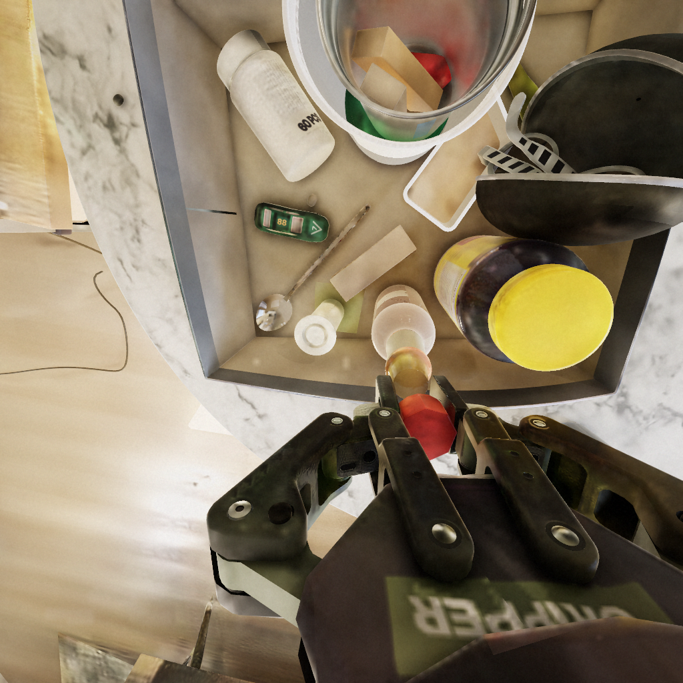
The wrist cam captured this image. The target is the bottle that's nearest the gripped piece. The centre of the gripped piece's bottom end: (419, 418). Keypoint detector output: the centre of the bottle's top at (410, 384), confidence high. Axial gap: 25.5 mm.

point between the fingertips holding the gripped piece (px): (409, 391)
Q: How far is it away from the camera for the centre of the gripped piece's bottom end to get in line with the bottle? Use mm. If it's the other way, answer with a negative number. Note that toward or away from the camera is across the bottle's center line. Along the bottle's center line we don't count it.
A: -3.9
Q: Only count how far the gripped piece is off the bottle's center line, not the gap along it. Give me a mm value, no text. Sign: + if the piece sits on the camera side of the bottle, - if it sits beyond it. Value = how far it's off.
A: -3.9
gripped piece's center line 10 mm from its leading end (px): (424, 429)
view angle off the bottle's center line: 27°
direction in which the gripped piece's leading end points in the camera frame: [0.01, -0.26, 0.97]
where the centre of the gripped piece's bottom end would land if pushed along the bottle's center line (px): (414, 391)
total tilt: 8°
